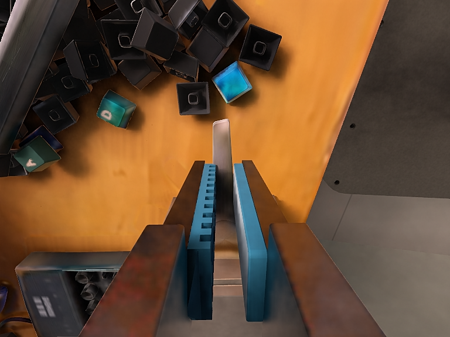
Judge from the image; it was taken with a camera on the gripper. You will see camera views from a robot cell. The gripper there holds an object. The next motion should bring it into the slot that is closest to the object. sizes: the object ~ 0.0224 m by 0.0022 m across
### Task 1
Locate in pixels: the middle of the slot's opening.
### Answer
(225, 282)

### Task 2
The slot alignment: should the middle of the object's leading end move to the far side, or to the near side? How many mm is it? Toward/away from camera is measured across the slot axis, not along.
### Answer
1.5 mm to the near side

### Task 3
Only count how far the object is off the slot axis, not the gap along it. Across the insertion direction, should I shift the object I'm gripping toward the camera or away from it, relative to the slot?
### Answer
I should shift it toward the camera.

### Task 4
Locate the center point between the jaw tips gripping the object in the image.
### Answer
(223, 183)

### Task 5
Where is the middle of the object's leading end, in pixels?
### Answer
(225, 258)

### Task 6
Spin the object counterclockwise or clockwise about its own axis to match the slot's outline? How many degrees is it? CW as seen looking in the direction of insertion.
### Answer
1.2° clockwise

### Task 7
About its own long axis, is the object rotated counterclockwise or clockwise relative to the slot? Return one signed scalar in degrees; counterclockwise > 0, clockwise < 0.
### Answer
1.2

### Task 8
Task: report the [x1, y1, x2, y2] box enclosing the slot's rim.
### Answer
[199, 278, 252, 285]

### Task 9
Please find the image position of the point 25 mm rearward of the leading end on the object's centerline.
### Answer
(224, 209)

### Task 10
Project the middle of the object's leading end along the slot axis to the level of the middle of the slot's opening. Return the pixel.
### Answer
(226, 279)

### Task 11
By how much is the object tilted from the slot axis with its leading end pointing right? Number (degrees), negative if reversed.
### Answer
-0.7

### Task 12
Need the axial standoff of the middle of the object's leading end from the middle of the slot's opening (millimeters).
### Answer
12.4

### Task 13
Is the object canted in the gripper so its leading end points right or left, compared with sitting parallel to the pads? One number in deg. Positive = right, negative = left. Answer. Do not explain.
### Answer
0.8
